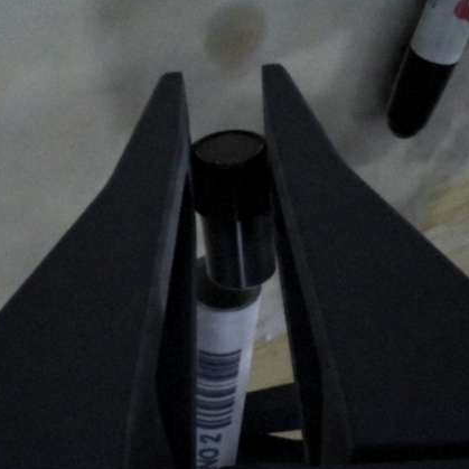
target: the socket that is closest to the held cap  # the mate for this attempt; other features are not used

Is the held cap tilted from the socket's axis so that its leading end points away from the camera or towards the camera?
towards
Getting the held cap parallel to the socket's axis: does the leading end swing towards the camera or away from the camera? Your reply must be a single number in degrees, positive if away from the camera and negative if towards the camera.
11
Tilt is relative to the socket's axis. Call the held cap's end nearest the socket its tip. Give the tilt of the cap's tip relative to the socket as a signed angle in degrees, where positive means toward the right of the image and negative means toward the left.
+11°
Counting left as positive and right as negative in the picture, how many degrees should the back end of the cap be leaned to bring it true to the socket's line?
-11°
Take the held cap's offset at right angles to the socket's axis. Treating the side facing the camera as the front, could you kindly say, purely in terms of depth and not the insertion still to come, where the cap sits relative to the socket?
In front of it
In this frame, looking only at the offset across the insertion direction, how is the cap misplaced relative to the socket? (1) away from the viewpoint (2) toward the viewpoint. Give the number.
2
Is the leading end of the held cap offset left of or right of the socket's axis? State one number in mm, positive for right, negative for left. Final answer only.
3.2
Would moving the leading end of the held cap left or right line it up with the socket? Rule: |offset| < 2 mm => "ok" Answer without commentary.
left
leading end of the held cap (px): (242, 270)
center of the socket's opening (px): (221, 281)
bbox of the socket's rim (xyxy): [187, 256, 256, 308]
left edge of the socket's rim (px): (187, 277)
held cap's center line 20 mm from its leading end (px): (231, 167)
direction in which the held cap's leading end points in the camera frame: [0.12, 0.85, 0.52]
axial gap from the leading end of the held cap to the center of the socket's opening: 5.0 mm
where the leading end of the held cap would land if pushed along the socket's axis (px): (239, 289)
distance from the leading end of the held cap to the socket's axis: 3.5 mm
